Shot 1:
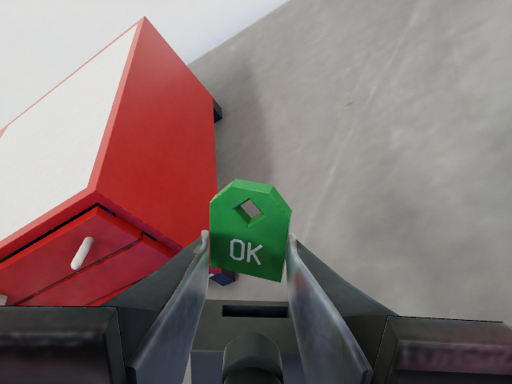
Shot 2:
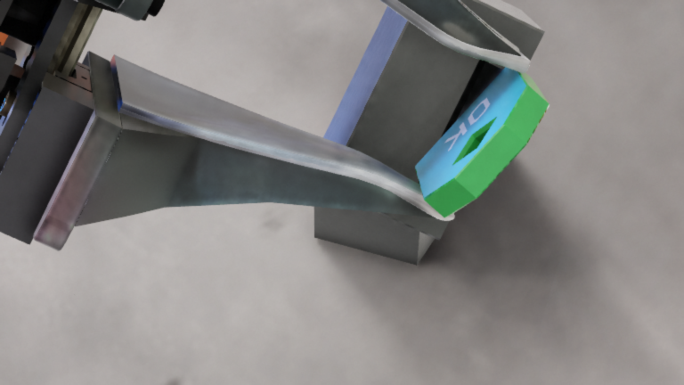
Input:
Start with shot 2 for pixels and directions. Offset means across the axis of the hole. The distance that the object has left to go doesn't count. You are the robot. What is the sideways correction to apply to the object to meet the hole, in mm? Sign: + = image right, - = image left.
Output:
+2.2 mm
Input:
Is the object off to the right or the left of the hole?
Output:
It's off to the left.
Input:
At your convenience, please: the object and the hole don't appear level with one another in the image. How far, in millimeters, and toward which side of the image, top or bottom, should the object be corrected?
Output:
Toward the bottom, 7.3 mm
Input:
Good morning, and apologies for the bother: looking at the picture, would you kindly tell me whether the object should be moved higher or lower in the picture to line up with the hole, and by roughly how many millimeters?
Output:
Lower, by 7.3 mm
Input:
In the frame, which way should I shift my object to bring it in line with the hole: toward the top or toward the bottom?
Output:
bottom
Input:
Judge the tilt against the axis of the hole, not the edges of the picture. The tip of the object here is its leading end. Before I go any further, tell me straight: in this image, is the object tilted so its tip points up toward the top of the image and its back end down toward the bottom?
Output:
No
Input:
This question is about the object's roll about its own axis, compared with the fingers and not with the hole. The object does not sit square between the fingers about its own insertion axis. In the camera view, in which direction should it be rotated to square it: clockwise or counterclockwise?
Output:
Counterclockwise
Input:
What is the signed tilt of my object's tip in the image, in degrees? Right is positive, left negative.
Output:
4°
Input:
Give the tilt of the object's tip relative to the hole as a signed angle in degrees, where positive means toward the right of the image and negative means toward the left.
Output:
+4°
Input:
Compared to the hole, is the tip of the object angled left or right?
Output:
Right.
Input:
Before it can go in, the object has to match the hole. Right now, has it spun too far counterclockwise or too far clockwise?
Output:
clockwise
